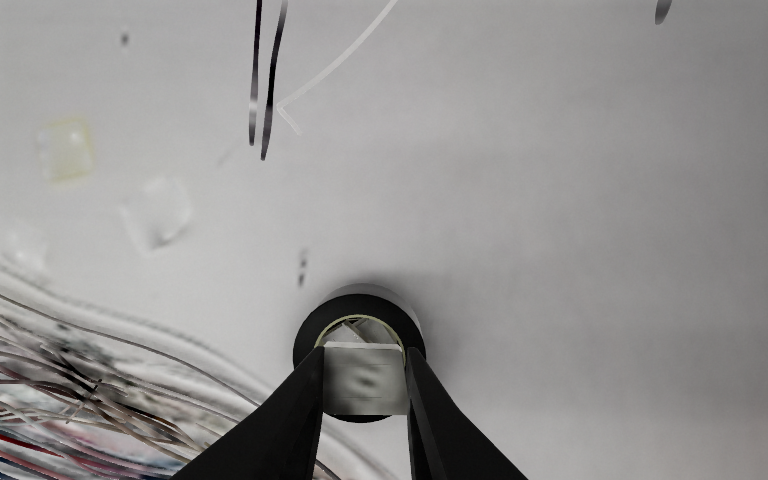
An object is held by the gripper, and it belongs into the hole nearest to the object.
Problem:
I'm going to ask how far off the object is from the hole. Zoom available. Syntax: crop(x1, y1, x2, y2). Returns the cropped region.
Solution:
crop(280, 240, 480, 440)
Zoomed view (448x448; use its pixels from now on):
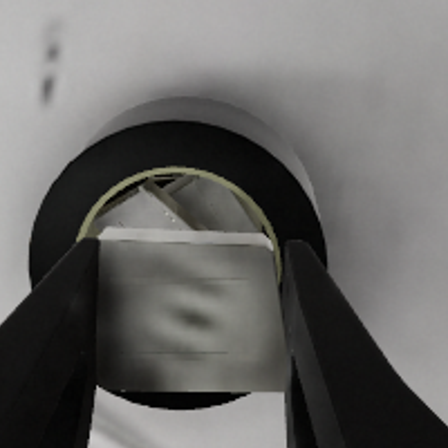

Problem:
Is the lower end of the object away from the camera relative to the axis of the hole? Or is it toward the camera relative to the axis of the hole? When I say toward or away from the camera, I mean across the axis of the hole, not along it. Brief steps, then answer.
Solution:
Leading end at (194,297), hole at (176,269)
Gap along the axis ≈ 25.0 mm
Pushed straight in, it lands at (205,229)
Its miss has a component of 43.9 px toward the camera
Scale that way ≈ 5.11 px/mm
Offset = 43.9 / 5.11 = 8.6 mm
Answer: toward

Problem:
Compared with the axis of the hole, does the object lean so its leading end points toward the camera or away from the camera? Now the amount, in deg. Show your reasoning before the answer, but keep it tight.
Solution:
If it were straight, the object would be seen about 28° from end-on
It's seen about 16° from end-on
Its rear end leans 28 - 16 = 12° toward the camera, so its leading end points away from the camera
Answer: away, 12°

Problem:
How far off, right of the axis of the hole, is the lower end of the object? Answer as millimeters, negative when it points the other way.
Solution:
3.9

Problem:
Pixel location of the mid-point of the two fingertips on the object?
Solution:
(194,271)

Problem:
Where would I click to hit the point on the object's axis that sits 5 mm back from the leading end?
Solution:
(192,307)

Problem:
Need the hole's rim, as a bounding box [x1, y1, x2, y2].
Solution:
[80, 172, 274, 361]

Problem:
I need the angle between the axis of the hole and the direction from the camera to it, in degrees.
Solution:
26°

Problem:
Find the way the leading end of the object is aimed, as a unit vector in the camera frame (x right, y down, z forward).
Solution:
[-0.01, 0.13, 0.99]

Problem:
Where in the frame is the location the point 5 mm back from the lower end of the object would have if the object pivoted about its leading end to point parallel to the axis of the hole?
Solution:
(191,314)

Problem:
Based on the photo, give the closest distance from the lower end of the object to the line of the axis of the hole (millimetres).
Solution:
9.4 mm
